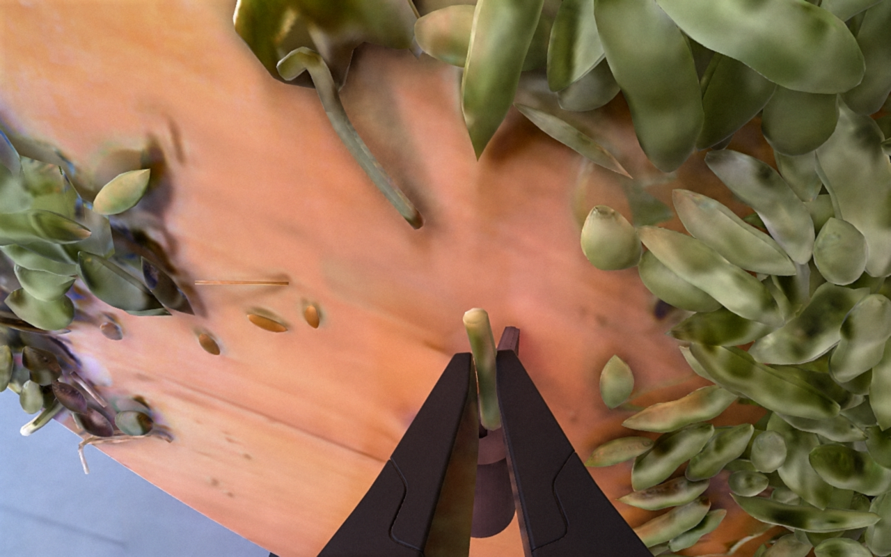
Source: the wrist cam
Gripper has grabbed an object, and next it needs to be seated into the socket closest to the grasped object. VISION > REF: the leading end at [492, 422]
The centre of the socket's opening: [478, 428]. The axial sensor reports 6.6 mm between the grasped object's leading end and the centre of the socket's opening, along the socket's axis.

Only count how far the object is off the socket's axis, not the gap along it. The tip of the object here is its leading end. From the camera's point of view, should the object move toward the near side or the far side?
Toward the far side.
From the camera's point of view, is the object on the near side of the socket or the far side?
The near side.
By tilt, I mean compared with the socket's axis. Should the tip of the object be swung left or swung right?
It should be swung left.
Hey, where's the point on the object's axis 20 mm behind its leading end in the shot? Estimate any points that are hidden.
[483, 364]
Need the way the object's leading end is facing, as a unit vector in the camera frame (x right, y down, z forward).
[0.15, 0.82, 0.55]
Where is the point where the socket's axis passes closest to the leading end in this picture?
[478, 411]
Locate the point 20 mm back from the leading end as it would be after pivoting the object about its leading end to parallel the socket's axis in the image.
[493, 363]
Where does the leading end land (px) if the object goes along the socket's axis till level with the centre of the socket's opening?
[491, 439]
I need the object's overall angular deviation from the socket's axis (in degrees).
7
